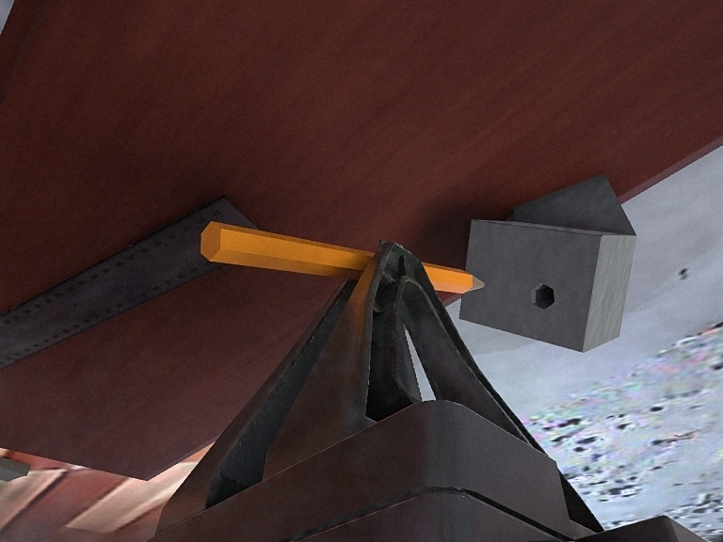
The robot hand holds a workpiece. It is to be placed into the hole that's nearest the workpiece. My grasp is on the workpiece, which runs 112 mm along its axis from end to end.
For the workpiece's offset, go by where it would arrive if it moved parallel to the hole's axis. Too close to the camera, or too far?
Too far.

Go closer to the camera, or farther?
Closer.

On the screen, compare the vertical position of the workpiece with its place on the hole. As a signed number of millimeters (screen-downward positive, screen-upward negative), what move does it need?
+7 mm

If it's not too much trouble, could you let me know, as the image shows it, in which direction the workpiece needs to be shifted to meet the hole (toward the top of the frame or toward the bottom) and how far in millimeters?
Toward the bottom of the frame, 7 mm

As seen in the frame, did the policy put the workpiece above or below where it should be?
Above

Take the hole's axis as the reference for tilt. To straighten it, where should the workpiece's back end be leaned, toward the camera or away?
It should be leaned away from the camera.

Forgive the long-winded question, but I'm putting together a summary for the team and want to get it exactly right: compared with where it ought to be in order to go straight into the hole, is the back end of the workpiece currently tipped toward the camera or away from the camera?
Toward

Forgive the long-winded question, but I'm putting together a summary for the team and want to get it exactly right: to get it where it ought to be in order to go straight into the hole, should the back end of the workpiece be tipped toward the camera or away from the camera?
Away

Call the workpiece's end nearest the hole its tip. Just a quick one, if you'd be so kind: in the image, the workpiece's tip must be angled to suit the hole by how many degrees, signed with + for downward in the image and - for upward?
-8°

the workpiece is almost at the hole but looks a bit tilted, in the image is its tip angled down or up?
its tip is angled down.
